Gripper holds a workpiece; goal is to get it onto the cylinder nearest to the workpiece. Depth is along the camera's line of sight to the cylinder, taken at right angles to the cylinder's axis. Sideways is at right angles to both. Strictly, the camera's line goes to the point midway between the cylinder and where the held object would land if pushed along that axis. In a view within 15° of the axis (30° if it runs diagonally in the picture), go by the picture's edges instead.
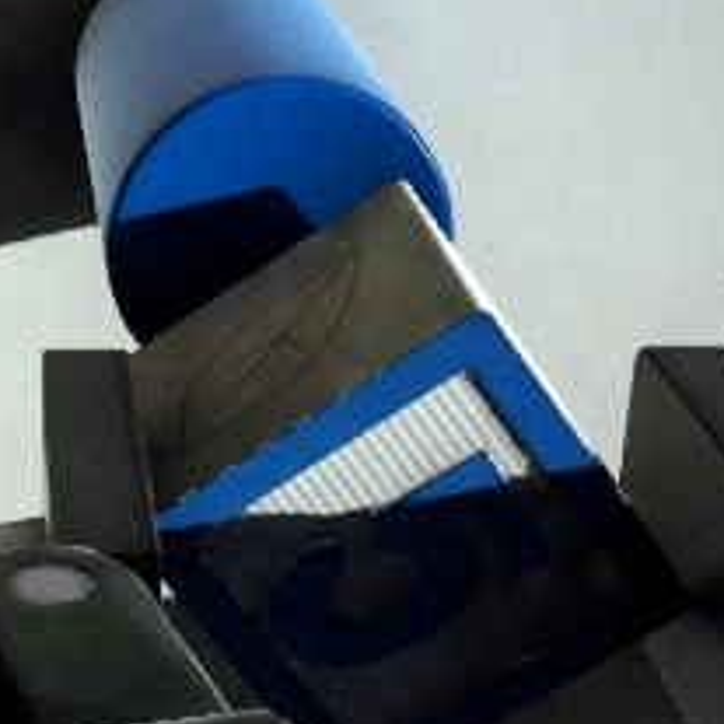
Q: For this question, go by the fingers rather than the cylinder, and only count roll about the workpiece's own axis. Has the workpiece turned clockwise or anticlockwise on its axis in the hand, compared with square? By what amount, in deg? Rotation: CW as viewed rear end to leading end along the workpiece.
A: 36 degrees anticlockwise
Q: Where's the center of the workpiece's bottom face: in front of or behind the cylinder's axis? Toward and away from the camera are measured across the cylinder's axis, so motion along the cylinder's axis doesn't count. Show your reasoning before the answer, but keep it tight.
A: Leading end at x=343, y=406, cylinder at x=280, y=248
Gap along the axis ≈ 5.3 mm
Pushed straight on, it lands at x=334, y=381
Its miss has a component of 143.7 px away from the viewer
Scale that way ≈ 10.8 px/mm
Offset = 143.7 / 10.8 = 13.3 mm
Final answer: Behind
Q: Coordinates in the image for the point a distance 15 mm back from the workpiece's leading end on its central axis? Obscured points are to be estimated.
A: x=375, y=483
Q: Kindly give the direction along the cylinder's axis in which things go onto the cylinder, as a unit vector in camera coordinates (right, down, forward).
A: [0.02, -0.39, 0.92]
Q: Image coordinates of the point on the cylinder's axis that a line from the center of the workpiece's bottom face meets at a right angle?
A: x=287, y=269
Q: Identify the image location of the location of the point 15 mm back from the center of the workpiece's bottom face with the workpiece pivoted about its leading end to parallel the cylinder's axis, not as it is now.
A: x=372, y=482
